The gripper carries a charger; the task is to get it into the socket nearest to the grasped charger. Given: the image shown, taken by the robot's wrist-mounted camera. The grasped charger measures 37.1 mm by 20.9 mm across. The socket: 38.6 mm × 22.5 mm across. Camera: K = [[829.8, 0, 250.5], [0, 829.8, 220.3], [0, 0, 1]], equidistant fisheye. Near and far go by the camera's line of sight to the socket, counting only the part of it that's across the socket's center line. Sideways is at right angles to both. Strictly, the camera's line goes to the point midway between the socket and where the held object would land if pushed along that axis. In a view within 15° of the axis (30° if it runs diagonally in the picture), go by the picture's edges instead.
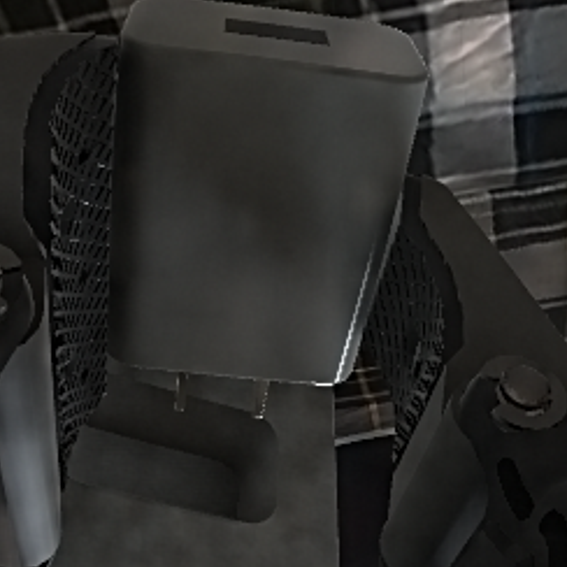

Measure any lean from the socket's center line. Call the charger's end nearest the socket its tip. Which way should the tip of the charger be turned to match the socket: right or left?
Left
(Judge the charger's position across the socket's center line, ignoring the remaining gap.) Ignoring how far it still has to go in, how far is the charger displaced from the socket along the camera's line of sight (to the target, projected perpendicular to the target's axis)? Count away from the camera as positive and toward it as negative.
+6 mm
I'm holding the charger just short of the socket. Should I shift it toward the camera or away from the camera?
I should shift it toward the camera.
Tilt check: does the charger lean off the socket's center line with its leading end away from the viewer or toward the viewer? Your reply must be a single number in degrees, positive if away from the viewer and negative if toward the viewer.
-4
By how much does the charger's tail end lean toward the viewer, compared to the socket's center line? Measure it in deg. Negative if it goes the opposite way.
-4
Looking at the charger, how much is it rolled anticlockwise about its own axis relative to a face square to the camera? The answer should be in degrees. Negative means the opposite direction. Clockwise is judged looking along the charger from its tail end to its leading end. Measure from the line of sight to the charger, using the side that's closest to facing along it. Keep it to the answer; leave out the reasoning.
5
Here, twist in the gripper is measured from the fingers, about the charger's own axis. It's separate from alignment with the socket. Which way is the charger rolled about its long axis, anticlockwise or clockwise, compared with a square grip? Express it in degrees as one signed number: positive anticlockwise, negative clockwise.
1
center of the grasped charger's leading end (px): (218, 406)
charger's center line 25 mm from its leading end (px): (236, 284)
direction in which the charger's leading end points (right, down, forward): [-0.13, 0.84, 0.52]
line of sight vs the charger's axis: 46°
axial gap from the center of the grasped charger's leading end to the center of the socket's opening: 9 mm
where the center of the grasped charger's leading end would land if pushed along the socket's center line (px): (199, 432)
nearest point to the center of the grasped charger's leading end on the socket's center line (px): (189, 420)
